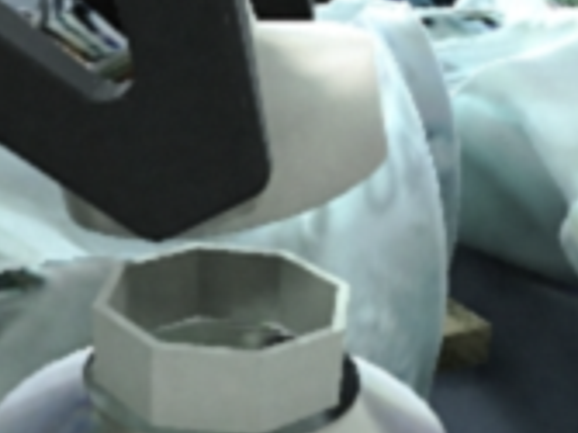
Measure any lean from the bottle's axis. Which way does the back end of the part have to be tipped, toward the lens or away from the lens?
Toward the lens

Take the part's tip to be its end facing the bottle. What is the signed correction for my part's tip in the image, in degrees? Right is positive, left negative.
-13°

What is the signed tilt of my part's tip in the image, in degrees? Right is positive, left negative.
13°
